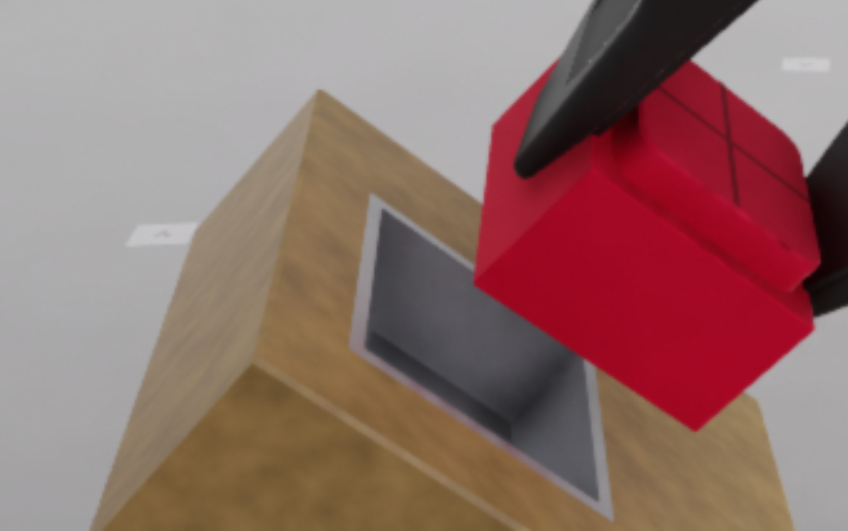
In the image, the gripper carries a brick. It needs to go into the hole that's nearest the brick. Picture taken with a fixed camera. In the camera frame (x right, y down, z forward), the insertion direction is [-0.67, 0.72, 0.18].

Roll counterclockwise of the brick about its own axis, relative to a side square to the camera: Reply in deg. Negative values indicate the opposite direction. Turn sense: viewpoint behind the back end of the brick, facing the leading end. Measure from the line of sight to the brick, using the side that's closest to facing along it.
25.7

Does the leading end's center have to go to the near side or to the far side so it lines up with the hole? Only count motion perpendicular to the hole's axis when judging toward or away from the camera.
Near side

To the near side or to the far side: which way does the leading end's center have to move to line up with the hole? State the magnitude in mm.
Near side, 1.3 mm

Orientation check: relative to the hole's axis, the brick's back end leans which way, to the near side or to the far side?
Near side

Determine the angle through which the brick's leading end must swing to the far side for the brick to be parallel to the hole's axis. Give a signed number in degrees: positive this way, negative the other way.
-8.2

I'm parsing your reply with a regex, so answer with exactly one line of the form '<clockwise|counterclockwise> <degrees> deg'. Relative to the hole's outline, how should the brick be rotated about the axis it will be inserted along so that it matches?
clockwise 1.9 deg
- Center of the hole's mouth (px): (485,347)
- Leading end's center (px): (589,272)
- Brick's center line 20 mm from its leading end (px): (705,163)
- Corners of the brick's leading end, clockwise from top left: (491,124), (684,262), (695,434), (471,285)
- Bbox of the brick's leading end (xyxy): [471, 124, 695, 434]
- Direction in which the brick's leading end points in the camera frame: [-0.68, 0.66, 0.32]
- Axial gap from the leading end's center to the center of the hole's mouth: 15.1 mm
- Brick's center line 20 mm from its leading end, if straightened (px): (703,150)
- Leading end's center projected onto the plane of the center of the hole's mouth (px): (505,361)
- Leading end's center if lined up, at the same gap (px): (568,258)
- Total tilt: 8.8°
